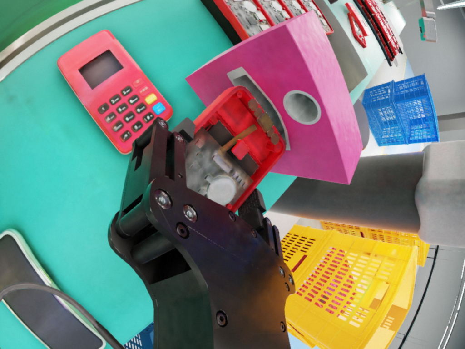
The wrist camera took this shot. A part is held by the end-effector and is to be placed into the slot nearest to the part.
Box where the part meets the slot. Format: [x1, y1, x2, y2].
[150, 30, 370, 250]
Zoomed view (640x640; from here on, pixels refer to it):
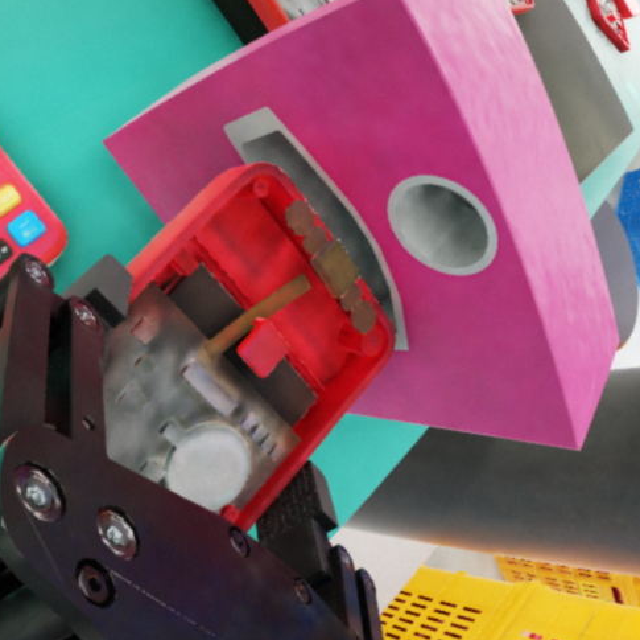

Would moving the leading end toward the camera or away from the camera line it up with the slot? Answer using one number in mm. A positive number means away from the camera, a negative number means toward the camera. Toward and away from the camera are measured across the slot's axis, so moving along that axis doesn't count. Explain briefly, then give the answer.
Leading end at (333, 251), slot at (333, 240)
Gap along the axis ≈ 6.3 mm
Pushed straight in, it lands at (346, 236)
Its miss has a component of 10.9 px toward the camera
Scale that way ≈ 2.53 px/mm
Offset = 10.9 / 2.53 = 4.3 mm
Answer: 4.3

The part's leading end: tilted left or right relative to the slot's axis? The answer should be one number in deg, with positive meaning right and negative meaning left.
1

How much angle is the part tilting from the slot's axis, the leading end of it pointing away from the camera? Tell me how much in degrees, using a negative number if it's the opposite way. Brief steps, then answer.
If it were straight, the part would be seen about 52° from end-on
It's seen about 65° from end-on
Its rear end leans 65 - 52 = 13° away from the camera, so its leading end points toward the camera
Answer: -13

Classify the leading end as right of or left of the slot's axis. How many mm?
right, 1.9 mm

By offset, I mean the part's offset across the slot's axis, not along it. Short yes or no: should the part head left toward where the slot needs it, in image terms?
Yes
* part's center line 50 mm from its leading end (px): (194, 409)
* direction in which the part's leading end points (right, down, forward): [0.64, -0.76, 0.12]
